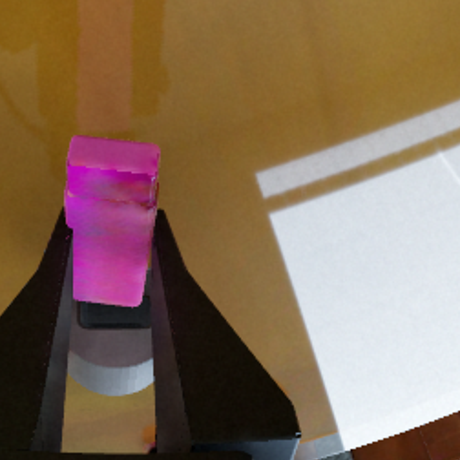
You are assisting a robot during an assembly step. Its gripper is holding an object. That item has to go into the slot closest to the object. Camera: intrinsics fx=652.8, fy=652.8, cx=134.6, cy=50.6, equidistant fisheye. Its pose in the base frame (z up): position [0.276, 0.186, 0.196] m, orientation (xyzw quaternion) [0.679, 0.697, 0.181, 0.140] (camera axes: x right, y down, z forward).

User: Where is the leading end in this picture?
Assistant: (106, 291)
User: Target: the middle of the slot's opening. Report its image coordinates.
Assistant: (116, 312)
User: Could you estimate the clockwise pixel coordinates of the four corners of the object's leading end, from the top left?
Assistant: (75, 273), (142, 281), (139, 309), (70, 301)
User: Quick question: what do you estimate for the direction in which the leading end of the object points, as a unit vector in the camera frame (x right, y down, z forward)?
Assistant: [-0.06, 0.70, 0.71]
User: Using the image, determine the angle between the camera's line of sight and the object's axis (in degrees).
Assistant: 24 degrees
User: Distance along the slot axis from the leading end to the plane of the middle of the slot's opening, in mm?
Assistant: 12 mm
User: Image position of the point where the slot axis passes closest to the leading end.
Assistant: (117, 297)
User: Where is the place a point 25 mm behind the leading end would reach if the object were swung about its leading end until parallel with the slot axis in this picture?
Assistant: (108, 254)
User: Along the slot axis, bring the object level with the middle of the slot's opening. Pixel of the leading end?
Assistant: (106, 306)
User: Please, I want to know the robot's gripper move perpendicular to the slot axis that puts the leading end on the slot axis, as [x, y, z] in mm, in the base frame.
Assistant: [0.6, 3.3, 2.0]
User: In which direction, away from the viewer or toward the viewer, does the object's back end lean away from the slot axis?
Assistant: Toward
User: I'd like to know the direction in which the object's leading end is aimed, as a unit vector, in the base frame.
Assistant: [0.94, 0.00, -0.33]
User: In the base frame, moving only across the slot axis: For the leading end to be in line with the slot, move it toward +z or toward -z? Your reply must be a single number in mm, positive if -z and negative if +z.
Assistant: -2
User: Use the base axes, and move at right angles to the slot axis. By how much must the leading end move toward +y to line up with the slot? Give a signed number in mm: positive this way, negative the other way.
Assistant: 3
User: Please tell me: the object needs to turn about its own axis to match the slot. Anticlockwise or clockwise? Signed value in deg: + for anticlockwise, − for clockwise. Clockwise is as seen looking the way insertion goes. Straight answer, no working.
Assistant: 8
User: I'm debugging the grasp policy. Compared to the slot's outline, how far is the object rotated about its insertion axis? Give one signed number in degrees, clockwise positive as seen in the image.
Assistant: 8°
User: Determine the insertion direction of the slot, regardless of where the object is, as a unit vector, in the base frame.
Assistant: [0.96, 0.00, -0.29]
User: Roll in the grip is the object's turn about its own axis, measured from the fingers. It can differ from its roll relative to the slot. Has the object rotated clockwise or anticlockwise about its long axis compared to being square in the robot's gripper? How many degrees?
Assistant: Clockwise, 6 degrees
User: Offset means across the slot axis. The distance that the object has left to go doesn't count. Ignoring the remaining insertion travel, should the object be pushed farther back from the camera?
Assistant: No.
